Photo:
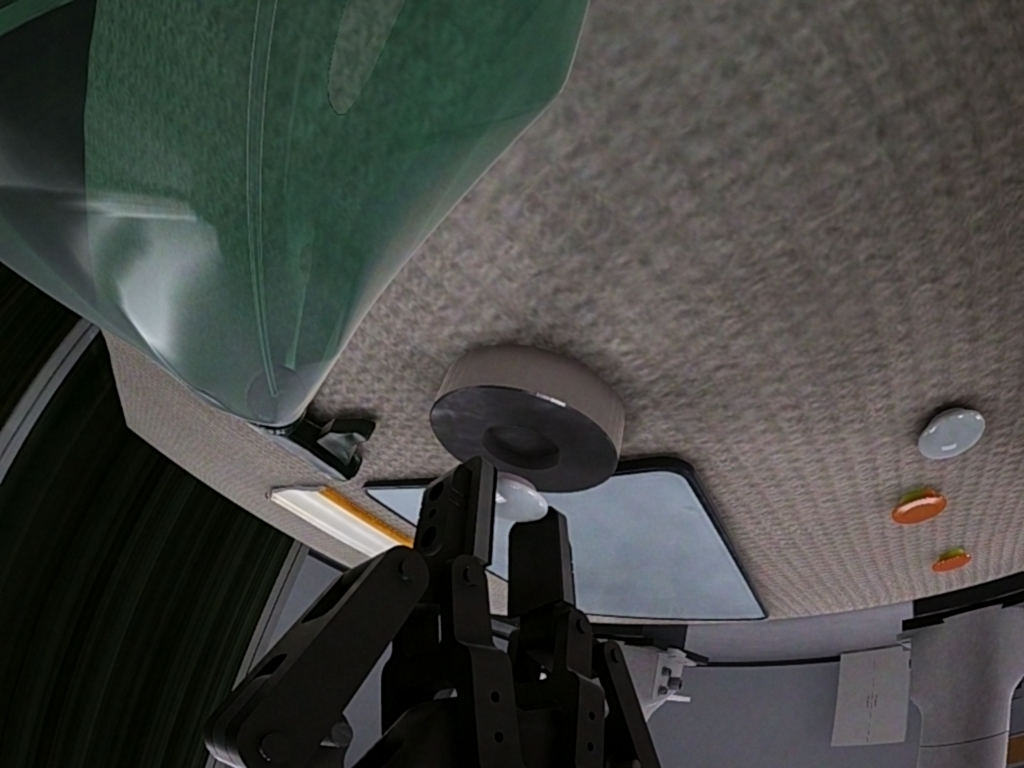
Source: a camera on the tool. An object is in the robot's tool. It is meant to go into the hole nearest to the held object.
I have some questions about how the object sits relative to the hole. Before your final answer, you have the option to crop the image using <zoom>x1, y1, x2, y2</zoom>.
<zoom>440, 350, 610, 520</zoom>
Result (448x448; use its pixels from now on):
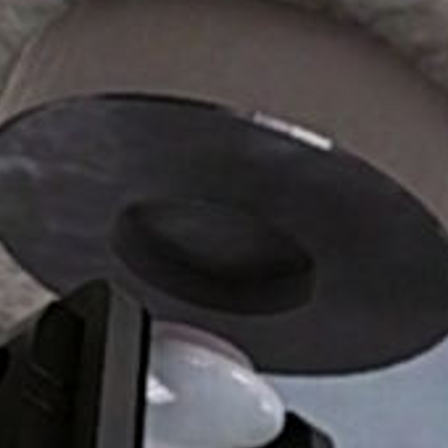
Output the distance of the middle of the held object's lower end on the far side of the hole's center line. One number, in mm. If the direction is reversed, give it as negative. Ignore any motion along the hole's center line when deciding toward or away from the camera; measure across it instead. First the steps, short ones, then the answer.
Leading end at [181, 359], hole at [212, 261]
Gap along the axis ≈ 17.1 mm
Pushed straight in, it lands at [215, 250]
Its miss has a component of 11.1 px towards the camera
Scale that way ≈ 3.46 px/mm
Offset = 11.1 / 3.46 = 3.2 mm
Final answer: -3.2
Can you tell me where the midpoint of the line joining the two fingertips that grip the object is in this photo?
[166, 429]
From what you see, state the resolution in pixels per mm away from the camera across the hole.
3.4
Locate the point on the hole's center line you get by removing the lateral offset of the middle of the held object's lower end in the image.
[179, 368]
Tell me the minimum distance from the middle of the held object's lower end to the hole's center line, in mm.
3.2 mm
